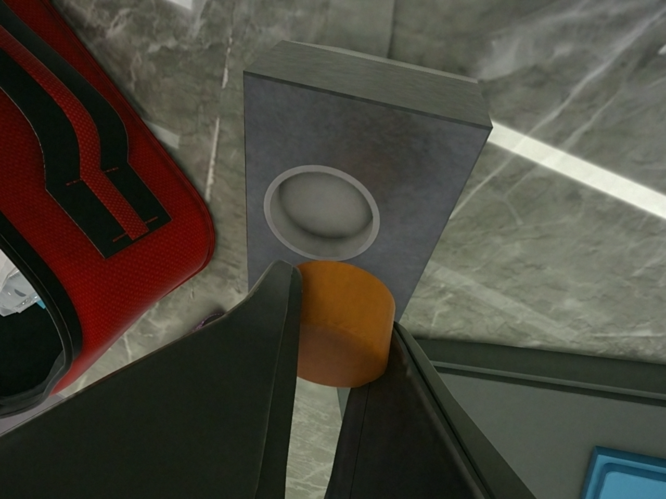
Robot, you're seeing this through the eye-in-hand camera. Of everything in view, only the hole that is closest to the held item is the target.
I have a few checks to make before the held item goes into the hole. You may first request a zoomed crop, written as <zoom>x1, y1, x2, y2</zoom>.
<zoom>180, 120, 510, 450</zoom>
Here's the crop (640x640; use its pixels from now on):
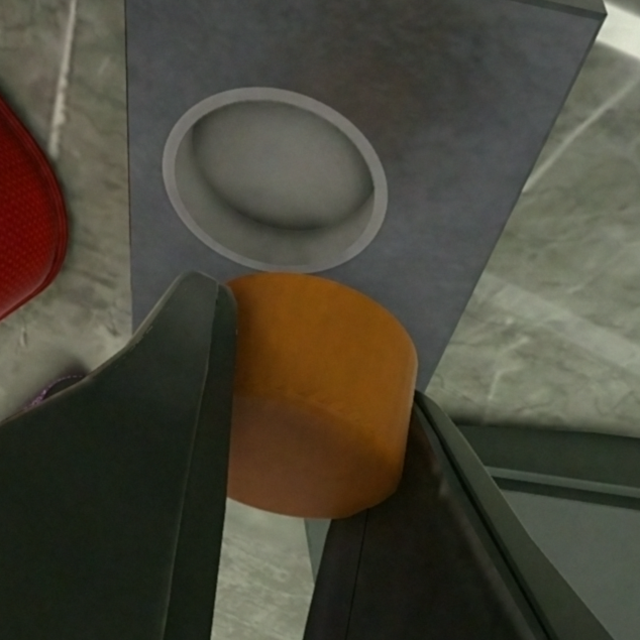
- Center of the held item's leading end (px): (303,351)
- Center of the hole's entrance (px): (272,190)
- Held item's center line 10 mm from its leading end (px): (284,420)
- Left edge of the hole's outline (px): (174,162)
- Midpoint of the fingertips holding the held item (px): (253,435)
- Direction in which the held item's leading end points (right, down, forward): [0.22, -0.68, 0.69]
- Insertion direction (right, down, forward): [0.18, -0.66, 0.73]
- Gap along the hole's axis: 2.73 cm
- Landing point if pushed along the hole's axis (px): (335,216)
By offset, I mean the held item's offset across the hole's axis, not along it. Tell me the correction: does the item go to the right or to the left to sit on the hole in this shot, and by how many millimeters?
To the left, 10.3 millimeters
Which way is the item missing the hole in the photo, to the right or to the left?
It's missing it to the right.
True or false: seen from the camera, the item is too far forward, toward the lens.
False
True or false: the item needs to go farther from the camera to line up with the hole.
False
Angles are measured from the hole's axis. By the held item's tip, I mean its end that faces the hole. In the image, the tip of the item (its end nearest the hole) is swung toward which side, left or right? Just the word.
right
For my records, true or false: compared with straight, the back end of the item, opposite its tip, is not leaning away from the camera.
False
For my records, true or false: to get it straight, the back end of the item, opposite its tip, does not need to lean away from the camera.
True
